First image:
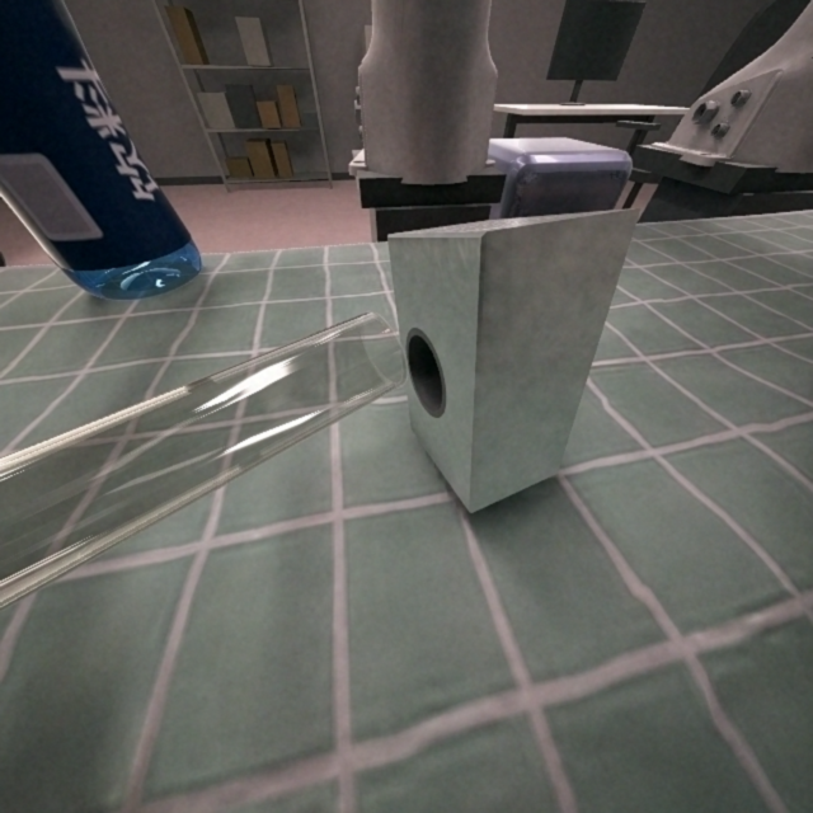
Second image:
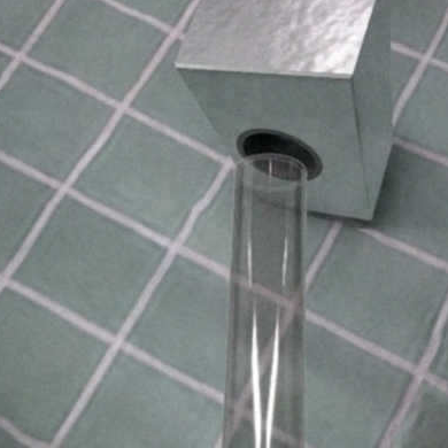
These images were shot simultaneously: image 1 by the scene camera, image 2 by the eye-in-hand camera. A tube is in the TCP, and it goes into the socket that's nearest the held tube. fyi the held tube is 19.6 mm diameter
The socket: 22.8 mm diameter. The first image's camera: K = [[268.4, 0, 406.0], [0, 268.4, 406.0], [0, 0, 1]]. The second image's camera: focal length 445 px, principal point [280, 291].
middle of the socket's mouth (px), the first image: [423, 374]
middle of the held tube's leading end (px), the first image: [384, 350]
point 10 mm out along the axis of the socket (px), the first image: [391, 383]
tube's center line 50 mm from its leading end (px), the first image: [139, 467]
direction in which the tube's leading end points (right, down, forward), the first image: [0.78, -0.48, 0.41]
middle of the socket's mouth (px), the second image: [279, 157]
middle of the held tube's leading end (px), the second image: [270, 171]
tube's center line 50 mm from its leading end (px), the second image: [265, 362]
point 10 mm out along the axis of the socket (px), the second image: [269, 186]
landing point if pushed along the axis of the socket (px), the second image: [283, 133]
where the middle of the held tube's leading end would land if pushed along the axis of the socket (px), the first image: [427, 339]

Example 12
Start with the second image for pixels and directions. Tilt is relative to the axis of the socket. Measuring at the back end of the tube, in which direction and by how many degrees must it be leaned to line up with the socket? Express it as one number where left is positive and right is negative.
+16°

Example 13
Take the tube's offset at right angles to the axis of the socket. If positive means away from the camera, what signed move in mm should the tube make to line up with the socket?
+13 mm

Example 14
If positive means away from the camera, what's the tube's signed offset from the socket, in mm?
-13 mm
